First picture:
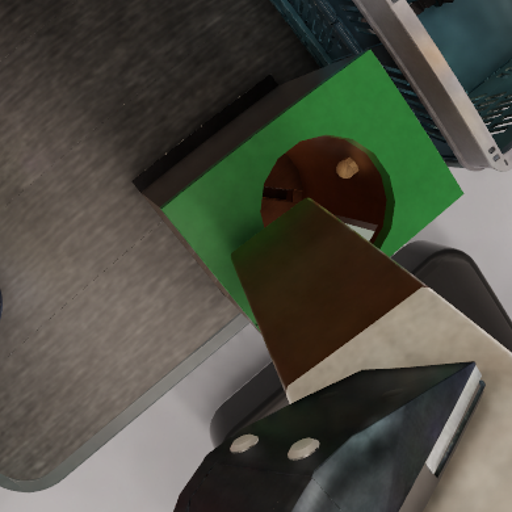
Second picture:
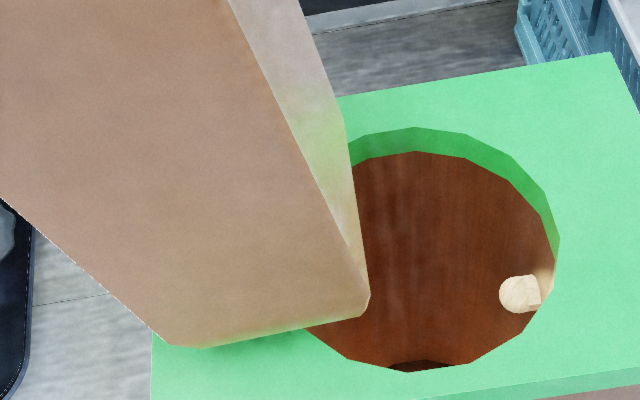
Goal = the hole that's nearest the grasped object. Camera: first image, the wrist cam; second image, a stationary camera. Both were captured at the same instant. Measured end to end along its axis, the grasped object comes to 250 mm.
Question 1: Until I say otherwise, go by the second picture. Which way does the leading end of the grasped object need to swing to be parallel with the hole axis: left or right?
Left

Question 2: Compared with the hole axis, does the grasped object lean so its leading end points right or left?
Right

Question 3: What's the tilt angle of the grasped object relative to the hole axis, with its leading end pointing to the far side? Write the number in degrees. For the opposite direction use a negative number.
1

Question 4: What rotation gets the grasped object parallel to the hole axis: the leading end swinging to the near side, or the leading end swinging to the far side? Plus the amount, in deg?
Near side, 1°

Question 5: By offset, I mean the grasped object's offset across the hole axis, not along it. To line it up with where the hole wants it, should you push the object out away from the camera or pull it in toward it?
Push out

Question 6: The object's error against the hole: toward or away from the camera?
Toward
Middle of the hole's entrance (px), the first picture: [330, 206]
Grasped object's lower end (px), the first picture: [294, 260]
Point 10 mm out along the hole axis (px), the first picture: [337, 208]
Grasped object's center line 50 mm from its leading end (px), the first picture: [320, 293]
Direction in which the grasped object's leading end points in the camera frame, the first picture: [-0.15, -0.33, 0.93]
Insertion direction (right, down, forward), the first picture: [-0.24, -0.23, 0.94]
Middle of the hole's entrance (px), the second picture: [410, 237]
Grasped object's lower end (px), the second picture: [275, 250]
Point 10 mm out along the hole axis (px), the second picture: [409, 213]
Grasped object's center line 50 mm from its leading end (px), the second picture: [183, 108]
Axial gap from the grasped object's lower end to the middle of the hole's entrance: 12 mm
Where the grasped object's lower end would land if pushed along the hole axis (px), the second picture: [284, 276]
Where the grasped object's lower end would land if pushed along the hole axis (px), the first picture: [286, 256]
